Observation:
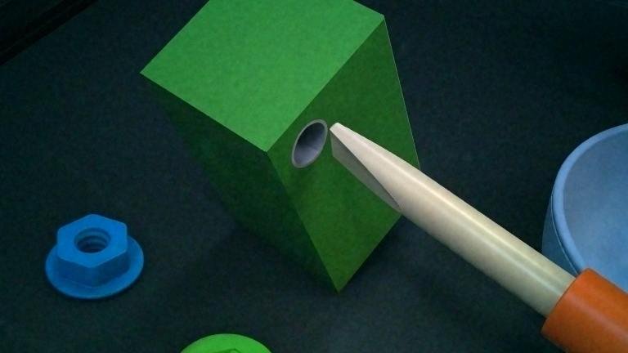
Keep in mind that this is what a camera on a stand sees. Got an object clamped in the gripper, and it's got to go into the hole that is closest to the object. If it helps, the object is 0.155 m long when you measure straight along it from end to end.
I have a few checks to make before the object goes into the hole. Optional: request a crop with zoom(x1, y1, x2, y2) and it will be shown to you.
zoom(240, 40, 490, 290)
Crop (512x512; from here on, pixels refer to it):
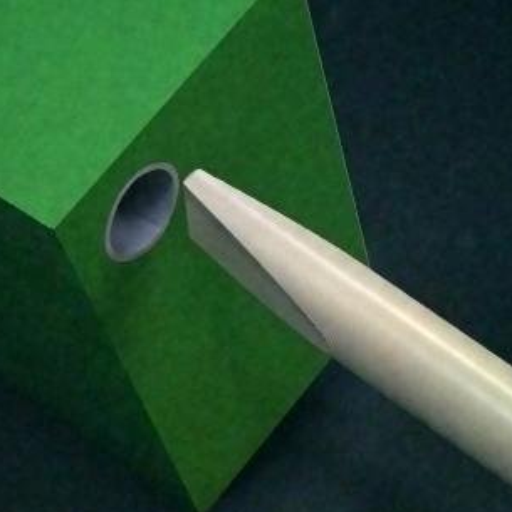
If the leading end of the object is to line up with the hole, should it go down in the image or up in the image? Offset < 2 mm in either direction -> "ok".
down
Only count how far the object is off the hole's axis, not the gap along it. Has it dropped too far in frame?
No
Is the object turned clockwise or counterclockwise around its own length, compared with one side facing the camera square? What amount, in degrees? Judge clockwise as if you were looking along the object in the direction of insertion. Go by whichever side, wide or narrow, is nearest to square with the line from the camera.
26° clockwise
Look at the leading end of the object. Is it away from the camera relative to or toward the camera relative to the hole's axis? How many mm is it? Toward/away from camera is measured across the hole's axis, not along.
1.9 mm toward
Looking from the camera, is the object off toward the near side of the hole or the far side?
Near side
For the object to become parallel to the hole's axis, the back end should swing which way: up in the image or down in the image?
up
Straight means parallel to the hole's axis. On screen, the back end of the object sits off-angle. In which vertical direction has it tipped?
Down
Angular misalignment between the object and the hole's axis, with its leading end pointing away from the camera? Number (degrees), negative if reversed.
-4
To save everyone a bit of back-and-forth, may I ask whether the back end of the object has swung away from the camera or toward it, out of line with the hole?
Away
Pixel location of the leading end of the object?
(191, 201)
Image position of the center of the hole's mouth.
(142, 212)
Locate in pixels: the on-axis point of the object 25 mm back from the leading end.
(334, 301)
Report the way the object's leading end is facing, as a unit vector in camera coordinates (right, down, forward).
[-0.74, -0.54, 0.41]
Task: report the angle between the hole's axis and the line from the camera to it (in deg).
61
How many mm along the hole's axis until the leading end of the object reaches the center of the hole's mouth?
6.8 mm
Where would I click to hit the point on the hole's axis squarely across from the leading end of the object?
(179, 234)
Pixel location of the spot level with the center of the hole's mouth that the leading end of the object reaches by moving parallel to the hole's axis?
(154, 179)
